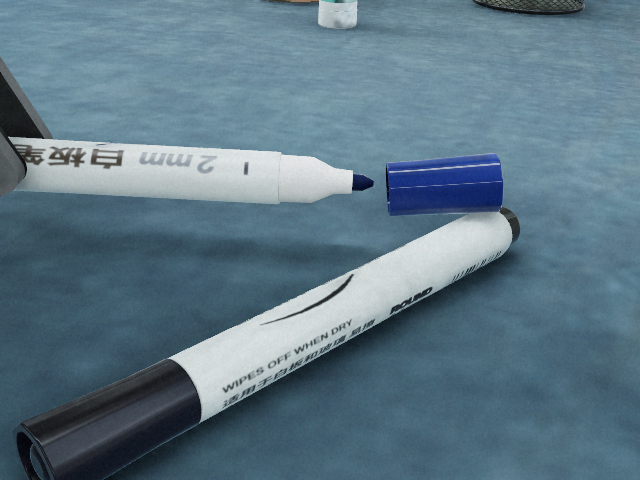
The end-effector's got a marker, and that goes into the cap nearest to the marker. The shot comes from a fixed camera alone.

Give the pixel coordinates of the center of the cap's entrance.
(387, 189)
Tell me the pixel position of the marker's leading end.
(373, 183)
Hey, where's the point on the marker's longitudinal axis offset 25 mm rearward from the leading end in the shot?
(284, 178)
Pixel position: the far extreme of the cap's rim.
(386, 189)
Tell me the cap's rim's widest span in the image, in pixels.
47 px
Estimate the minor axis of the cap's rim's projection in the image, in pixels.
3 px
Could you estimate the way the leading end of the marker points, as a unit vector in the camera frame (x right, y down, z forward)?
[1.00, 0.05, 0.00]
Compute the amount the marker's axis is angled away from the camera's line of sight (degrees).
86 degrees
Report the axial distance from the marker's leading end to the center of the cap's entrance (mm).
4 mm
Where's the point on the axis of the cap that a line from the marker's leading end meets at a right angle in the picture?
(373, 190)
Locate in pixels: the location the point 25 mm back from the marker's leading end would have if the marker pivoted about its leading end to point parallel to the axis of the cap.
(284, 189)
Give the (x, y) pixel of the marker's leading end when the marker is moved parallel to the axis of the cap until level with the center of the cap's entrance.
(387, 182)
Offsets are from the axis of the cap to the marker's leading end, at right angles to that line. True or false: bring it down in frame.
True
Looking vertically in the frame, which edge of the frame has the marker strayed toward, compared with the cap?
The top edge
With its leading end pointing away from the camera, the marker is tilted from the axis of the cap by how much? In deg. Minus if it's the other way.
2
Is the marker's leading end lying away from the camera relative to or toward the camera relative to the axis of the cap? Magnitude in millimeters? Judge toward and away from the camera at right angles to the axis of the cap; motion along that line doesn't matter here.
Hard to tell from this view: probably between 12 mm toward and 9 mm away. A closer look or another angle would help.
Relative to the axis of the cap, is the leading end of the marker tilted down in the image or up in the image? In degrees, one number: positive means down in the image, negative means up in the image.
7
